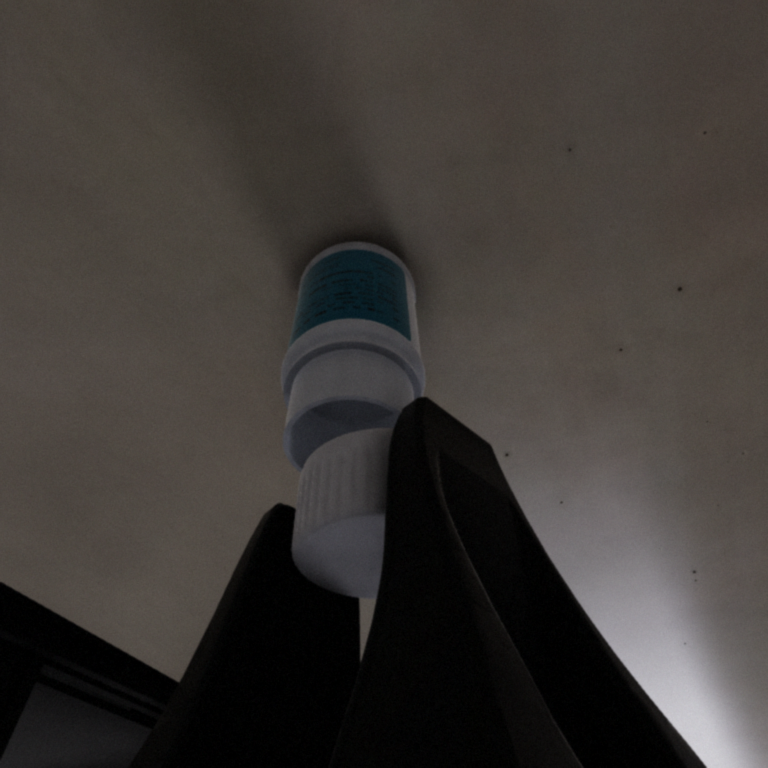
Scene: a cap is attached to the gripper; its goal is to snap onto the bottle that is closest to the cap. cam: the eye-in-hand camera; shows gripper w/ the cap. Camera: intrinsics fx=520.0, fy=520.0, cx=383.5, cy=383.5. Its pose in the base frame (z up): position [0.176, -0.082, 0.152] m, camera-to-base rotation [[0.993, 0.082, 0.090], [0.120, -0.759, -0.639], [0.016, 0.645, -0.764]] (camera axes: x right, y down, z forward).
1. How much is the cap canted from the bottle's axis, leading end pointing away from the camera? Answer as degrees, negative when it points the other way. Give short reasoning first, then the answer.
If it were straight, the cap would be seen about 51° from end-on
It's seen about 55° from end-on
Its tail end leans 55 - 51 = 4° farther from the camera, so its leading end points closer to the camera
So: -4
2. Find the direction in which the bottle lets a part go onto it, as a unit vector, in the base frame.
[0.00, 0.00, -1.00]
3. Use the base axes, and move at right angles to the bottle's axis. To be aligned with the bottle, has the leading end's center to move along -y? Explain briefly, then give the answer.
Move right ≈ -7.6 mm, along [1.00, 0.09, 0.00]
Move farther from the camera ≈ 0.2 mm, along [0.09, -1.00, 0.00]
y: -7.6 × 0.09 + 0.2 × -1.0 = -0.9 mm
So: Yes
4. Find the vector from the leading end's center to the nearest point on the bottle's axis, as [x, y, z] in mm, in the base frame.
[-7.6, -0.9, 0.0]
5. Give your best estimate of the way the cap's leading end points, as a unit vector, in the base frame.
[0.00, 0.07, -1.00]
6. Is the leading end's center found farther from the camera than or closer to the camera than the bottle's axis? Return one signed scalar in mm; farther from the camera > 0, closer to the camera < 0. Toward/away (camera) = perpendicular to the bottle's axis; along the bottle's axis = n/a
-0.2
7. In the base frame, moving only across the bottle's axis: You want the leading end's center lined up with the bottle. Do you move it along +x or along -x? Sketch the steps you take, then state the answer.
Move right ≈ -7.6 mm, along [1.00, 0.09, 0.00]
Move farther from the camera ≈ 0.2 mm, along [0.09, -1.00, 0.00]
x: -7.6 × 1.0 + 0.2 × 0.09 = -7.6 mm
So: -x
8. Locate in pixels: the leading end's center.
(384,482)
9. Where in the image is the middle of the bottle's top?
(350,446)
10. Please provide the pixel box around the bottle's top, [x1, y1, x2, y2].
[283, 395, 417, 488]
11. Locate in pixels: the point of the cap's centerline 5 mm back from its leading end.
(384,502)
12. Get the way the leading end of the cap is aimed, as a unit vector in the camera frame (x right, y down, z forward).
[-0.01, -0.70, 0.72]
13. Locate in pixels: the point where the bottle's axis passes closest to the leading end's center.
(348,482)
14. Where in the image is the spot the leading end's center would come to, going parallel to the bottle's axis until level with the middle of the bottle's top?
(383,445)
